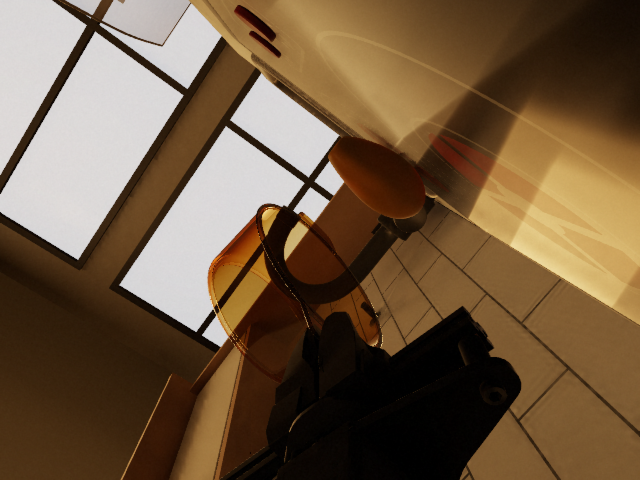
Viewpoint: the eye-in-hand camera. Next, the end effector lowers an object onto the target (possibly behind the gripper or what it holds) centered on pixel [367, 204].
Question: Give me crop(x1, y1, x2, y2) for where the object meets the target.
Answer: crop(180, 180, 420, 420)
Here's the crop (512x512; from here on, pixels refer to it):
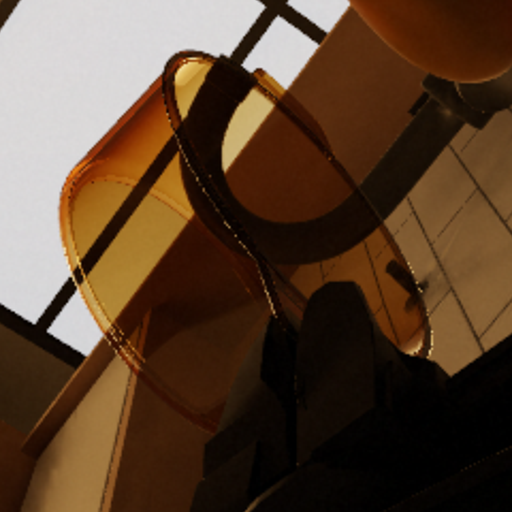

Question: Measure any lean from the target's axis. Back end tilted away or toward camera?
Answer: away

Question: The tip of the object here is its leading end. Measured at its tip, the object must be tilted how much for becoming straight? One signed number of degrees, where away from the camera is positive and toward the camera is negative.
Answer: +4°

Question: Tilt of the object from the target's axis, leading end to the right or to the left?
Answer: Right

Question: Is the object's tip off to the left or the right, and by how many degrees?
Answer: The right, 13°
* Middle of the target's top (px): [400, 52]
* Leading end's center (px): [307, 198]
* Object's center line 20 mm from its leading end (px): [240, 252]
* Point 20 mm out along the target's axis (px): [343, 127]
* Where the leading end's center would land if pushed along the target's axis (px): [412, 62]
